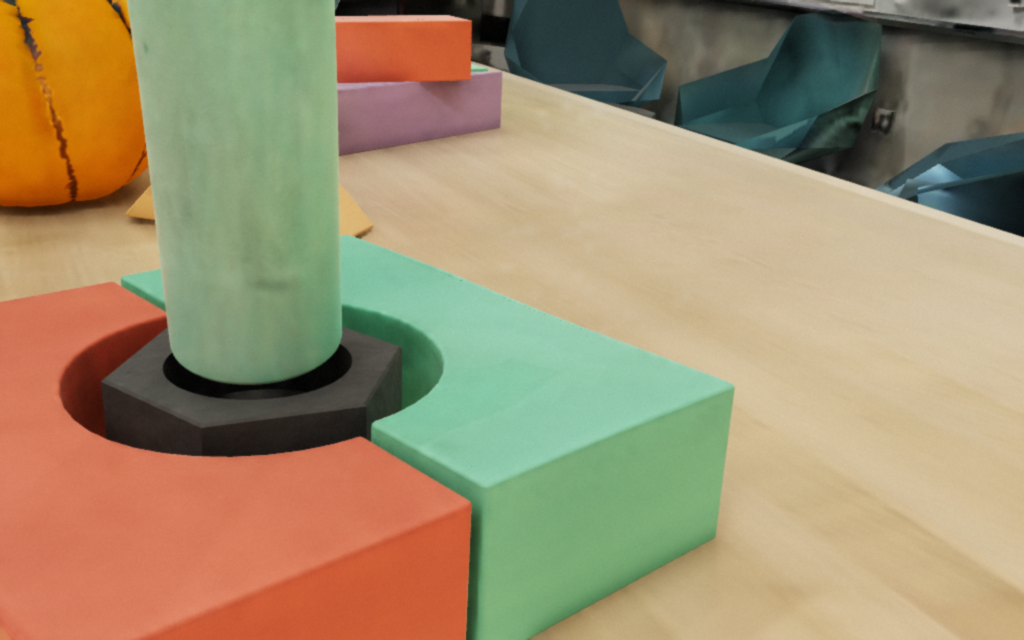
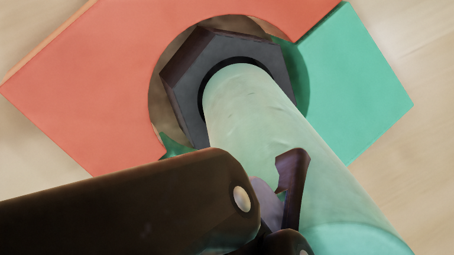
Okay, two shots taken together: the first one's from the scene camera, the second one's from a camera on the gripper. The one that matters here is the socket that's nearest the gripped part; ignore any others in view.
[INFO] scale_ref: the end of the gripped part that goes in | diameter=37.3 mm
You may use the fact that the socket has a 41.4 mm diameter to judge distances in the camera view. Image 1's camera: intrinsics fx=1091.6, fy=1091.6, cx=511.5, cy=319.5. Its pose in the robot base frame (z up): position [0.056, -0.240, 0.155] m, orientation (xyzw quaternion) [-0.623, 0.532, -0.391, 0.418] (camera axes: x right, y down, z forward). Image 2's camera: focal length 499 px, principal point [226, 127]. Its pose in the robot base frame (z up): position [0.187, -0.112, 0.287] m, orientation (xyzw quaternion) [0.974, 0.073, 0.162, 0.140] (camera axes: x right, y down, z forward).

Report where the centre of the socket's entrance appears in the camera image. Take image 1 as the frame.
[259, 361]
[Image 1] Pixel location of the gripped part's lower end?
[257, 339]
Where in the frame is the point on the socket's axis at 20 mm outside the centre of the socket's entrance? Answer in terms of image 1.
[255, 276]
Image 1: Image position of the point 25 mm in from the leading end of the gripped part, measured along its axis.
[250, 239]
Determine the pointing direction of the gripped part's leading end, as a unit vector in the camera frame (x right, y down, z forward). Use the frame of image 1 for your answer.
[-0.06, 0.85, 0.53]
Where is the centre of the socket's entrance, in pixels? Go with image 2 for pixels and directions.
[237, 97]
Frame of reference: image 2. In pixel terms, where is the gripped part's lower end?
[240, 100]
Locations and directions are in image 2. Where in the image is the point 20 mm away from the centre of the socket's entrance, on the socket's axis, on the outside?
[251, 108]
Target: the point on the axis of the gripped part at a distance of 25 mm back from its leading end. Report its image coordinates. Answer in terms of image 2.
[247, 115]
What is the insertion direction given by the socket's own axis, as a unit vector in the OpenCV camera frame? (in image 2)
[-0.30, -0.30, 0.91]
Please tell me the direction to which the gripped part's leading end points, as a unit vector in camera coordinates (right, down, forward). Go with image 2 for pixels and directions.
[-0.10, -0.31, 0.94]
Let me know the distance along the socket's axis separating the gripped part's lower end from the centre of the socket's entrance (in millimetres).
5.6
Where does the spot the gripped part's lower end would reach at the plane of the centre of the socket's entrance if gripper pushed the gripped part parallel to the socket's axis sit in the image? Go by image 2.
[236, 97]
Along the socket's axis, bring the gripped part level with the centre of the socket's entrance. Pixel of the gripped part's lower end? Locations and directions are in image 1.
[258, 362]
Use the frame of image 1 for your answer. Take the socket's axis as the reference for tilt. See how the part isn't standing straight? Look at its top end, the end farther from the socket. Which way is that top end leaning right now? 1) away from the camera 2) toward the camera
2
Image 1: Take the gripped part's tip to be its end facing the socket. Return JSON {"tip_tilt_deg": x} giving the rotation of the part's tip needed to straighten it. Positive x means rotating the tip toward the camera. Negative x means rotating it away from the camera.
{"tip_tilt_deg": 11.6}
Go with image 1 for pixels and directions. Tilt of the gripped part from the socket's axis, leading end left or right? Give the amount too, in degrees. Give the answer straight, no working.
1.6 degrees right
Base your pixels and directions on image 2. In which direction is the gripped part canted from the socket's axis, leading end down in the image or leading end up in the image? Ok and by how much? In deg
0.3 degrees up
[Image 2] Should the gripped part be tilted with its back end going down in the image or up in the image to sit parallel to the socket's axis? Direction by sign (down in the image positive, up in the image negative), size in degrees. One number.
-0.3
